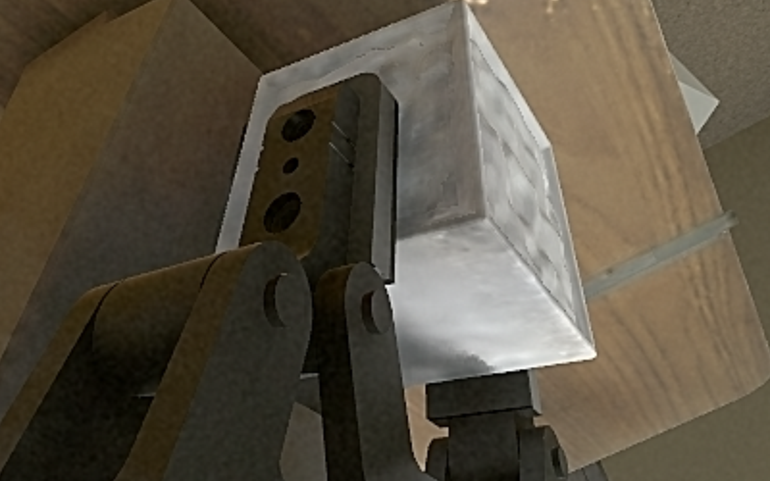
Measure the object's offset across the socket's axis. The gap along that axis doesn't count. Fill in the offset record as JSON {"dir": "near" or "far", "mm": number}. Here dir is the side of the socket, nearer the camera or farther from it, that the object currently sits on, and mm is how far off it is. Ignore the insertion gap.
{"dir": "near", "mm": 8.5}
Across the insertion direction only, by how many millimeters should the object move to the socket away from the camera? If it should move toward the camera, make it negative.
+8.5 mm
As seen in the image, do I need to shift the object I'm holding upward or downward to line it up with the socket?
downward
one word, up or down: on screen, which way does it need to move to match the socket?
down
